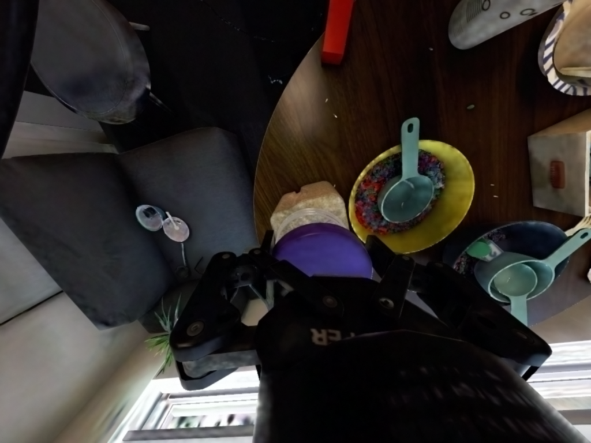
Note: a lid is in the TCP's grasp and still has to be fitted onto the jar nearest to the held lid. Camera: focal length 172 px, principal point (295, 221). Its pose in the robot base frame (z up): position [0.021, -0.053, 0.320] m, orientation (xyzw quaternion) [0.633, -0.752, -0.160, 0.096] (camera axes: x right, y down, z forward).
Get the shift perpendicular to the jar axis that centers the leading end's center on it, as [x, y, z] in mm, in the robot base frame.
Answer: [-1.0, 3.9, 0.0]
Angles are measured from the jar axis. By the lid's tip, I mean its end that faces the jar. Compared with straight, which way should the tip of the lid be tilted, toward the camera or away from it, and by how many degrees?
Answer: Away from the camera, 5°
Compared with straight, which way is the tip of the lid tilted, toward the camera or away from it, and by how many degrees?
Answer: Toward the camera, 5°
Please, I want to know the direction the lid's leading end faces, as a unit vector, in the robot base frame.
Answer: [0.09, 0.05, -0.99]
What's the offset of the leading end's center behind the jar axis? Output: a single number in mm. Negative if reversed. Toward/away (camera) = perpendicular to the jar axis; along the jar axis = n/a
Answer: -1.3
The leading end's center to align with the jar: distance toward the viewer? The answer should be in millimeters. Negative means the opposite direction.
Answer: -1.3
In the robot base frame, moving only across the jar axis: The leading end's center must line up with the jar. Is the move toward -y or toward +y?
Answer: +y
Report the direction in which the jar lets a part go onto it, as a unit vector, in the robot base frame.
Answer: [0.00, 0.00, -1.00]
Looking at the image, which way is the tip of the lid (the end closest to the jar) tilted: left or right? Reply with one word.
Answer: left
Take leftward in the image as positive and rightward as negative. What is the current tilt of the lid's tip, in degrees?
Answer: 3°
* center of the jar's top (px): (312, 249)
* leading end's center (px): (317, 267)
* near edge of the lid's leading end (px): (314, 222)
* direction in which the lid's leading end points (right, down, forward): [-0.01, -0.44, 0.90]
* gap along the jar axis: 35.8 mm
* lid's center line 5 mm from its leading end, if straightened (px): (318, 270)
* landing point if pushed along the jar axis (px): (315, 248)
